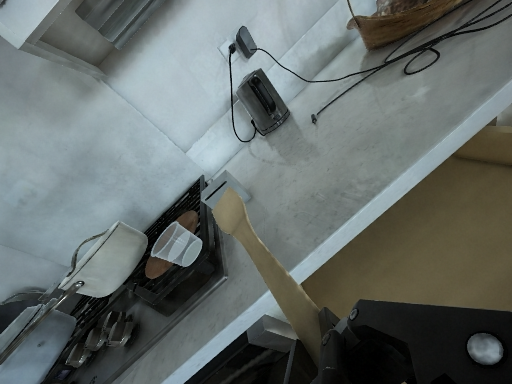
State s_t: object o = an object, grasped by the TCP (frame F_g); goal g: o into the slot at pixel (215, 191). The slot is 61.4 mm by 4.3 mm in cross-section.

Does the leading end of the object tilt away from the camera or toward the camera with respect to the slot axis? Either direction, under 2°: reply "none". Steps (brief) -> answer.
Leading end at (220, 198)
50 mm back along its center line: (228, 210)
If it were straight, that would be at (222, 213)
The difference has a component of 2.0 px toward the camera
At about 0.51 px/mm, that's 2.0 / 0.51 = 3.9 mm
Its rear end leans asin(3.9 / 50) = 4° that way, so its leading end points away from the camera
Final answer: away

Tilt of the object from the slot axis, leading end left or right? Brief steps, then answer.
Leading end at (220, 198)
50 mm back along its center line: (228, 210)
If it were straight, that would be at (222, 213)
The difference has a component of 6.9 px right
At about 0.62 px/mm, that's 6.9 / 0.62 = 11.1 mm
Its rear end leans asin(11.1 / 50) = 13° that way, so its leading end points left
Final answer: left

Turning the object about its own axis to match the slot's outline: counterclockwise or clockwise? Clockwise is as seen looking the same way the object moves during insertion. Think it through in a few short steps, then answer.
Across its leading end, its midline runs from (212, 210) to (228, 187)
Matched to the slot, that would run from (210, 209) to (230, 188)
So it's rolled about 9° counterclockwise
Final answer: clockwise
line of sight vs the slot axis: 26°
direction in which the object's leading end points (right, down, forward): [-0.45, -0.35, 0.82]
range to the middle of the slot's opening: 39.9 cm
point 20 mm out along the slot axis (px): (216, 194)

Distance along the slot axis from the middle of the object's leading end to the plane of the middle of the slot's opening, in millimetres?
Unclear from this far: roughly 46 to 87 mm. A closer look would help.
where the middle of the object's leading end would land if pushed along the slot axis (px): (218, 182)
